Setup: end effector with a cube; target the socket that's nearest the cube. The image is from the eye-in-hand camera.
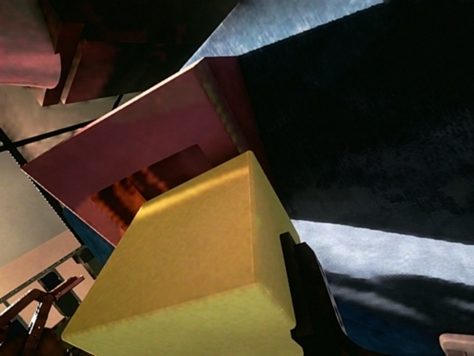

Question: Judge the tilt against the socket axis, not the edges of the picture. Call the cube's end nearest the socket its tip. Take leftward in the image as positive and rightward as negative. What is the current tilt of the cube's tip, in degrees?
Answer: -3°

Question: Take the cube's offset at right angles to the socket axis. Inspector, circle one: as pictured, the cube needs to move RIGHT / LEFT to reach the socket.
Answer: Left

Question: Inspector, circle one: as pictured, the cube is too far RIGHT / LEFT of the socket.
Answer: Right

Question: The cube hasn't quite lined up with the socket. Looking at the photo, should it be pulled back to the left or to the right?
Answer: It should be pulled back to the left.

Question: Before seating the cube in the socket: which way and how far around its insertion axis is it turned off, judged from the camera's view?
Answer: counterclockwise 2°

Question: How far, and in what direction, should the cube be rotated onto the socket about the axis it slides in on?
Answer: 2 degrees clockwise

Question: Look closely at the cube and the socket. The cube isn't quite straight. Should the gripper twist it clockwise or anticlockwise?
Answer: clockwise
